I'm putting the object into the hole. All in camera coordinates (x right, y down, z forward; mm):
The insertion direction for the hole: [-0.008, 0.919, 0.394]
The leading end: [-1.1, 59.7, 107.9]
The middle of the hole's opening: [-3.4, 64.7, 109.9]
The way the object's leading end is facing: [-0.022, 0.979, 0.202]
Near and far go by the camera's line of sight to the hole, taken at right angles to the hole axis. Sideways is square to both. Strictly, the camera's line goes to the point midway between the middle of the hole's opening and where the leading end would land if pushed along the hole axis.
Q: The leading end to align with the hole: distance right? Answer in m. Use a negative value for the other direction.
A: -0.0023
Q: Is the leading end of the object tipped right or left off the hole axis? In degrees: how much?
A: left, 1°
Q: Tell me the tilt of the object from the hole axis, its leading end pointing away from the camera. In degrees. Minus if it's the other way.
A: -12
